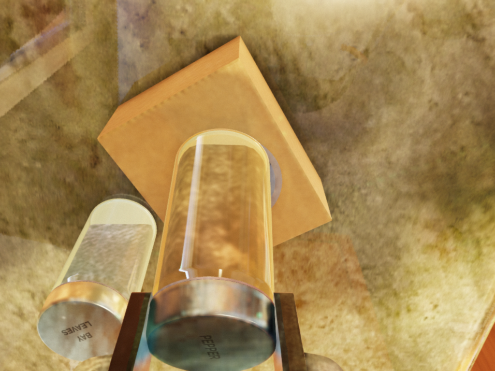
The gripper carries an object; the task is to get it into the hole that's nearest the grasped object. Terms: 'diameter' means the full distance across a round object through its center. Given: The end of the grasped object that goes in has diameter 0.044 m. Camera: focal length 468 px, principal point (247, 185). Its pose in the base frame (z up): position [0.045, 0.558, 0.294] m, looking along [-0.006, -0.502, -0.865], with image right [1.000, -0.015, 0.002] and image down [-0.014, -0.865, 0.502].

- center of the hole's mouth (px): (230, 182)
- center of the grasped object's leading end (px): (222, 162)
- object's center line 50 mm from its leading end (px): (217, 247)
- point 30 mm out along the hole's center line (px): (228, 214)
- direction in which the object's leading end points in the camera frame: [0.01, -0.71, 0.70]
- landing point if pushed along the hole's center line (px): (223, 150)
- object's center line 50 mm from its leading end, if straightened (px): (217, 222)
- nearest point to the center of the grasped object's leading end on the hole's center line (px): (229, 194)
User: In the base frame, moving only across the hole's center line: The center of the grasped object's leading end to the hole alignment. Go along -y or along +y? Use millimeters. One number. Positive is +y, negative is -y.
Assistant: -18.1
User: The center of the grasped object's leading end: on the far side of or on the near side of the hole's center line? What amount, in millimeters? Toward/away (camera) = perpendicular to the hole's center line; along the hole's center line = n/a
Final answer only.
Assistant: near side, 17.7 mm
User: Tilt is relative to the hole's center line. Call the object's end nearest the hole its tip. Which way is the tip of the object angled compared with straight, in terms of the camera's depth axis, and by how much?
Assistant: Toward the camera, 15°
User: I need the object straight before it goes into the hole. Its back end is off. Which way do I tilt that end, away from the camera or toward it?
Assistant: Toward the camera.
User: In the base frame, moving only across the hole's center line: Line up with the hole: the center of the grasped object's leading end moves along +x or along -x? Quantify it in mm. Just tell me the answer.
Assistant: +x, 2.5 mm
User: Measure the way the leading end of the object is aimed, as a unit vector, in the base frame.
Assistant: [0.01, 0.27, -0.96]
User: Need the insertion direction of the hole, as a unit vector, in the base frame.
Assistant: [0.00, 0.00, -1.00]
